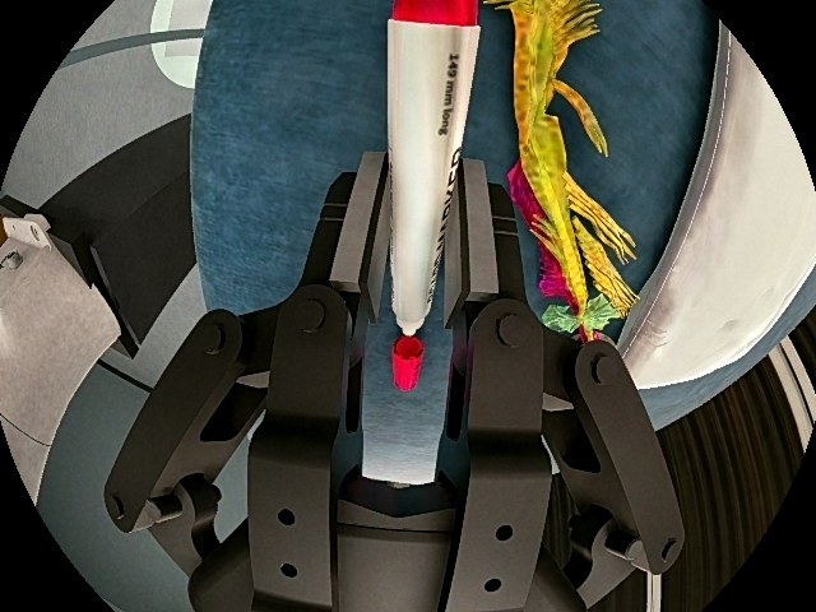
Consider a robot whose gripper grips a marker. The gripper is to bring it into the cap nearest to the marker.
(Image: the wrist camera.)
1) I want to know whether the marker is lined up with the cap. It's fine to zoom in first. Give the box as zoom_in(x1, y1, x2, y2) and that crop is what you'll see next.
zoom_in(340, 250, 470, 380)
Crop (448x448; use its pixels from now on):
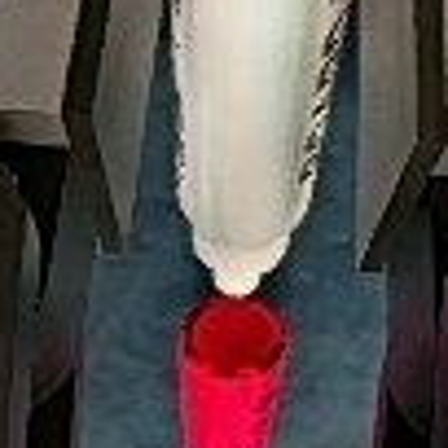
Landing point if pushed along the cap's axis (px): x=230, y=350
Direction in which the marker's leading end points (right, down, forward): [-0.03, 0.48, 0.87]
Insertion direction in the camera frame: [-0.04, 0.68, 0.73]
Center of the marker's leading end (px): x=234, y=295
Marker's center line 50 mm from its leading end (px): x=251, y=101
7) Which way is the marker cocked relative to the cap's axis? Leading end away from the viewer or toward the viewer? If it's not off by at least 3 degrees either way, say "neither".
Away
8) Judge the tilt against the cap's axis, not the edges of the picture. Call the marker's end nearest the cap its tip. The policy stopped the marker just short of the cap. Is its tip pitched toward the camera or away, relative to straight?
Its tip is pitched away from the camera.
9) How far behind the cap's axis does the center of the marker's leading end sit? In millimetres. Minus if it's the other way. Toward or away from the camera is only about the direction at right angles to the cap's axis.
-3
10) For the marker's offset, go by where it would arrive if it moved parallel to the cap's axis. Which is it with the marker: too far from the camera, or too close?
Too close to the camera, 3 mm.
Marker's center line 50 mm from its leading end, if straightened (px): x=255, y=17
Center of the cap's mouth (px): x=232, y=335
